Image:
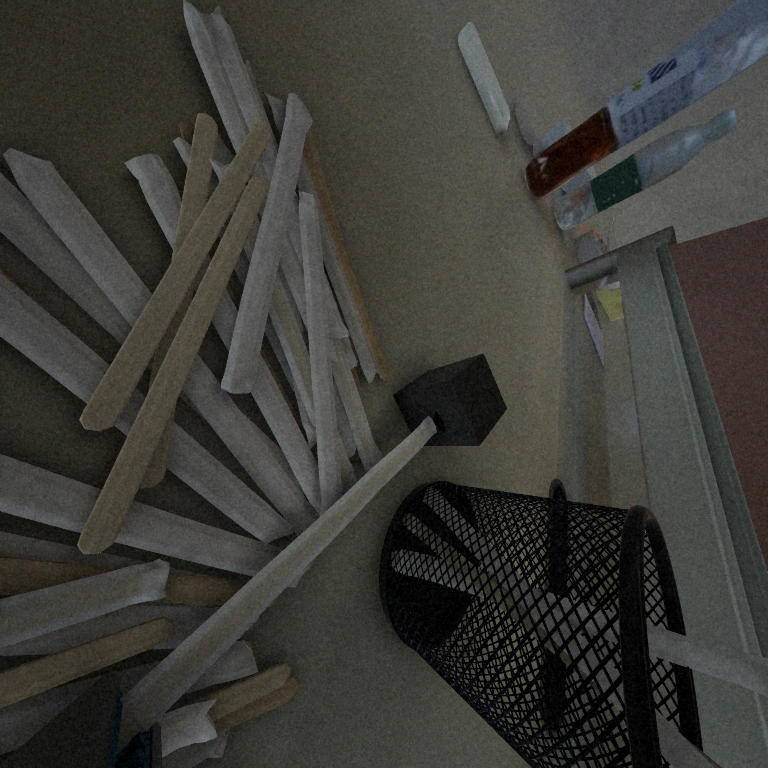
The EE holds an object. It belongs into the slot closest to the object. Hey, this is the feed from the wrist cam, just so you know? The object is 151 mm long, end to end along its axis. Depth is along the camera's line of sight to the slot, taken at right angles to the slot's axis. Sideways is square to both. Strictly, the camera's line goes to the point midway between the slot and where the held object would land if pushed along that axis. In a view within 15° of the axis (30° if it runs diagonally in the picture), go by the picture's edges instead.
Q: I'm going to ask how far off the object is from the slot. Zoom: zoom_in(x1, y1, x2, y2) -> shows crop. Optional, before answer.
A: zoom_in(370, 410, 470, 510)
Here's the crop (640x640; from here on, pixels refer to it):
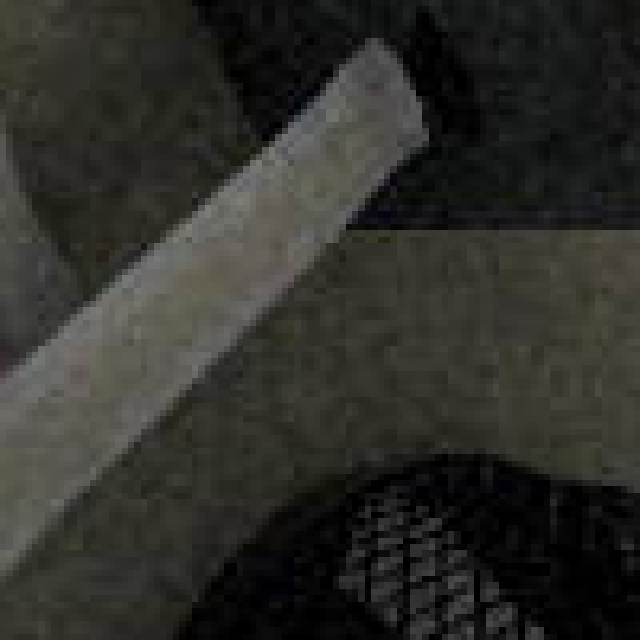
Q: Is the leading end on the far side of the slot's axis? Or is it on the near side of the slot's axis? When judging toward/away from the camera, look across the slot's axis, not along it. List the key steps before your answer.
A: Leading end at x=404, y=86, slot at x=445, y=76
Gap along the axis ≈ 1.0 mm
Pushed straight in, it lands at x=410, y=79
Its miss has a component of 27.0 px to the far side
Scale that way ≈ 8.09 px/mm
Offset = 27.0 / 8.09 = 3.3 mm
So: Far side
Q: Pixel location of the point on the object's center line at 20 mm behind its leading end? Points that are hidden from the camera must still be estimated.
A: x=266, y=219
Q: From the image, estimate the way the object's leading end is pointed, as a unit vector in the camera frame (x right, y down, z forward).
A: [0.66, -0.41, 0.63]
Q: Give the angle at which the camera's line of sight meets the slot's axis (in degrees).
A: 46°
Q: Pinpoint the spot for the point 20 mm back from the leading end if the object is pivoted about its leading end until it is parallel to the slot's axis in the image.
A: x=265, y=217
